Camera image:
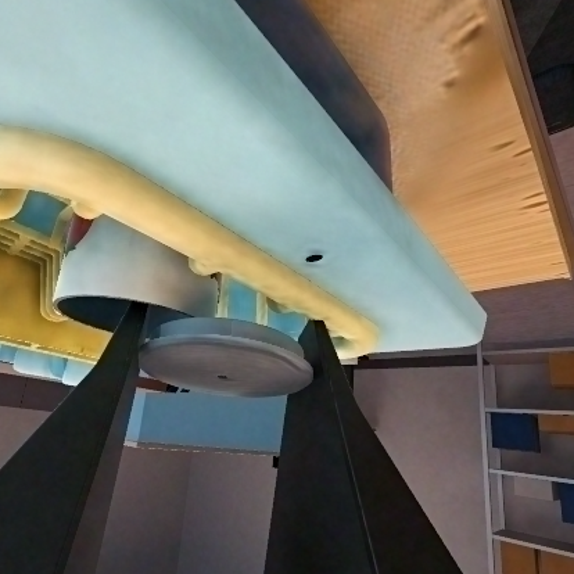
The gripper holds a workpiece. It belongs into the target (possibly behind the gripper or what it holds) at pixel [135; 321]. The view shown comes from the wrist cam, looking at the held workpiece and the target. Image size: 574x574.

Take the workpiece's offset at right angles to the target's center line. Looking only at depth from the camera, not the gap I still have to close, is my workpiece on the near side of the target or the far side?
It's on the near side.
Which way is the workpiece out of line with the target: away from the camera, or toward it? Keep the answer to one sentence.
It is out of line toward the camera.
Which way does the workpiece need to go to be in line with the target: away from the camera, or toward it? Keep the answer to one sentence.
It needs to go away from the camera.
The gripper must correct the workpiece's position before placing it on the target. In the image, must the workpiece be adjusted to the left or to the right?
To the left
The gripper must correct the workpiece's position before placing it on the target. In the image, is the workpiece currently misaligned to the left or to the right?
To the right
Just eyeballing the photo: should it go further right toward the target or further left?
It should go further left.
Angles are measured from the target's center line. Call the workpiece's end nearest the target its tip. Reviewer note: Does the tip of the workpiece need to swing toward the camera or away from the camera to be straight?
The tip needs to swing 9° toward the camera.
